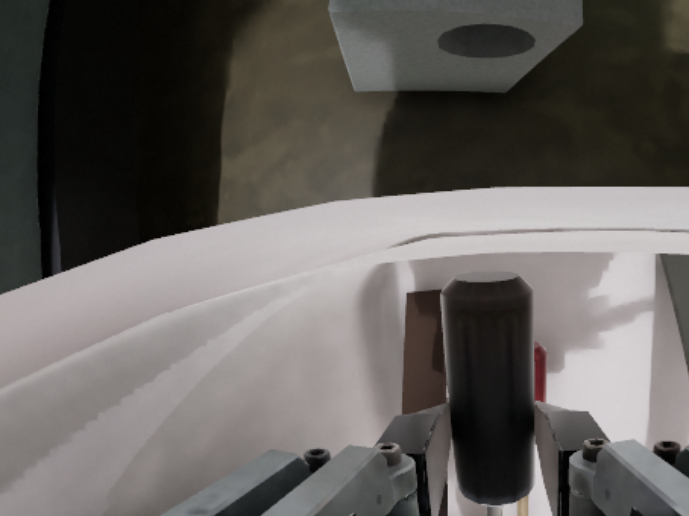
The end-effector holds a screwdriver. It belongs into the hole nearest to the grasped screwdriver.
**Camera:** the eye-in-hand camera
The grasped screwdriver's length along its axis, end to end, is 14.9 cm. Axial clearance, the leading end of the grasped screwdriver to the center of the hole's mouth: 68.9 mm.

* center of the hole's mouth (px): [486, 42]
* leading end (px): [487, 275]
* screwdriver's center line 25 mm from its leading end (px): [488, 355]
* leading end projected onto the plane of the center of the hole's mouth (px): [486, 44]
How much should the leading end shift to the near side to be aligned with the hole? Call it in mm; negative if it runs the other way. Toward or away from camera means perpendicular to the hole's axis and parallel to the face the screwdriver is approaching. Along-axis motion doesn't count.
2
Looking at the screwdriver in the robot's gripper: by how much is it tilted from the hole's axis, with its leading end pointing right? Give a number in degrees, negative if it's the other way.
0
